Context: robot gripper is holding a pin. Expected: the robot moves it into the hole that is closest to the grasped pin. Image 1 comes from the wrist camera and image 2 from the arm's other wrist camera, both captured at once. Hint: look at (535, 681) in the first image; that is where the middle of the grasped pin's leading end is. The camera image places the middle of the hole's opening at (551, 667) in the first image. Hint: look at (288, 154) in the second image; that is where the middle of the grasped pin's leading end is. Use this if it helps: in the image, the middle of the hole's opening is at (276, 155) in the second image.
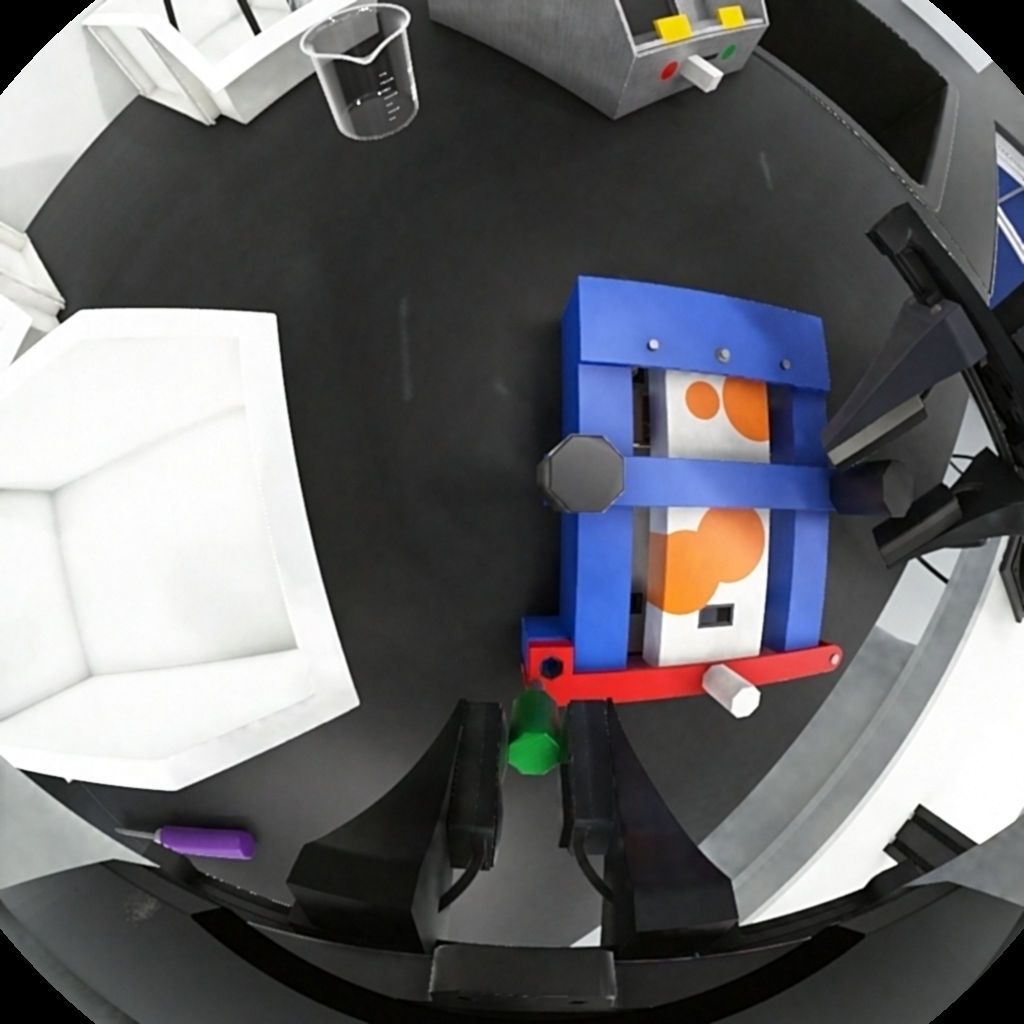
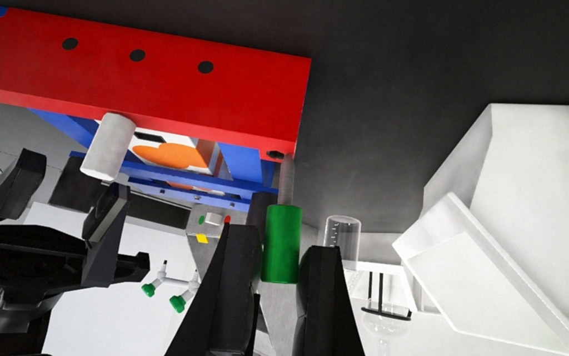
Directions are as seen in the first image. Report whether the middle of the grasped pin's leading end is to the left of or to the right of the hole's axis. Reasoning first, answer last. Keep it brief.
Leading end at (535, 681), hole at (551, 667)
Gap along the axis ≈ 0.6 mm
Pushed straight in, it lands at (535, 680)
Its miss has a component of 18.6 px left
Scale that way ≈ 2.7 px/mm
Offset = 18.6 / 2.7 = 6.9 mm
=> Left
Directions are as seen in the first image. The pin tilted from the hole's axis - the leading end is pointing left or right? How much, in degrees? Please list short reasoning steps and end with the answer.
Leading end at (535, 681)
50 mm back along its center line: (533, 749)
If it were straight, that would be at (553, 748)
The difference has a component of 18.7 px left
At about 3.73 px/mm, that's 18.7 / 3.73 = 5.0 mm
Its back end leans asin(5.0 / 50) = 6° that way, so its leading end points right
=> 6° right
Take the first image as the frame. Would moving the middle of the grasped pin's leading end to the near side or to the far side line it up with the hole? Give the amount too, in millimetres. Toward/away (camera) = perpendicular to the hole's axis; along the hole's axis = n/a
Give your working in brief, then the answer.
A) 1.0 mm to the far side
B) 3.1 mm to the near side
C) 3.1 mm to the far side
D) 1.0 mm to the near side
The first image: leading end at (535, 681), hole at (551, 667)
The second image: leading end at (288, 154), hole at (276, 155)
Let g be the gap along the axis, d the offset away from the first image's camera, and s the offset to the right in the first image
s ≈ -6.9 mm
In the first image it looks 2.7 mm out along the axis: 0.37 g + 0.93 d + 0.05 s = 2.7
In the second image it looks -1.6 mm out along the axis: 0.92 g - 0.36 d + 0.14 s = -1.6
Solving: g = 0.5 mm, d = 3.1 mm
=> B
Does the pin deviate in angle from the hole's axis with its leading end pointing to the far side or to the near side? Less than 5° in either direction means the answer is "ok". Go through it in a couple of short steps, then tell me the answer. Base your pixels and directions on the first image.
Leading end at (535, 681)
50 mm back along its center line: (533, 749)
If it were straight, that would be at (553, 748)
The difference has a component of 4.7 px to the near side
At about 3.05 px/mm, that's 4.7 / 3.05 = 1.5 mm
Its back end leans asin(1.5 / 50) = 2° that way, so its leading end points to the far side
=> ok
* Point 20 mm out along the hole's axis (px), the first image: (559, 688)
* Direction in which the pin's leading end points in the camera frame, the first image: [0.06, -0.02, 1.00]
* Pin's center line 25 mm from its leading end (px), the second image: (284, 210)
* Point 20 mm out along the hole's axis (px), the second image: (267, 197)
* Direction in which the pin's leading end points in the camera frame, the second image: [0.08, -0.94, 0.32]
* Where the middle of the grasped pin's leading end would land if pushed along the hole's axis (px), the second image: (288, 153)
